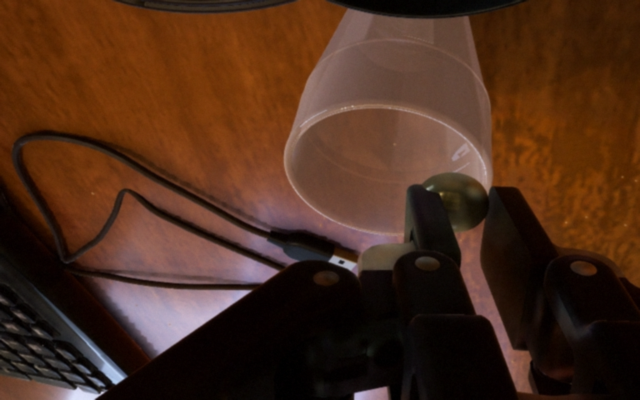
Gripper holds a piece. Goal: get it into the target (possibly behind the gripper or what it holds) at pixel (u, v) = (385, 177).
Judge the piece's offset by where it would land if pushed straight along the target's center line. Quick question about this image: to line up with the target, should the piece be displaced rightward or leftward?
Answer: It should be displaced leftward.

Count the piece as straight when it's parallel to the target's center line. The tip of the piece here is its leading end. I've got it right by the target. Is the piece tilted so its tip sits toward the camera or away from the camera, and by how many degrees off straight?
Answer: Tip away from the camera, 6°

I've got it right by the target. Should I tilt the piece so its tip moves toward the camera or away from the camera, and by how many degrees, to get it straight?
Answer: Tip toward the camera, 6°
